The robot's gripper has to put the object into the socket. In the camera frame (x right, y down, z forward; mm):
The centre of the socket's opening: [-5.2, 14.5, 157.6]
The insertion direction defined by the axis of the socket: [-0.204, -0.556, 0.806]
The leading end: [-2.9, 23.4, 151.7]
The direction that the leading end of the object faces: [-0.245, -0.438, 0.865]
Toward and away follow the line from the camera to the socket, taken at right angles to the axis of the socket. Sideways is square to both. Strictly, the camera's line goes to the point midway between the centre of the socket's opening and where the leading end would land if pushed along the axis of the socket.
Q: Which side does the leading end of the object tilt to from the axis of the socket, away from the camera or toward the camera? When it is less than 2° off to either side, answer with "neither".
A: Away
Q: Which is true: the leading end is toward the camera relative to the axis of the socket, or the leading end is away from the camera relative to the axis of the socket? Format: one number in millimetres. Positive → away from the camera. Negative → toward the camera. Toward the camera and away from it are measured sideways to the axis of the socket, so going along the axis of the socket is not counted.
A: 4
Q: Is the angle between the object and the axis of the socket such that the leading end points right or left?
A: Left
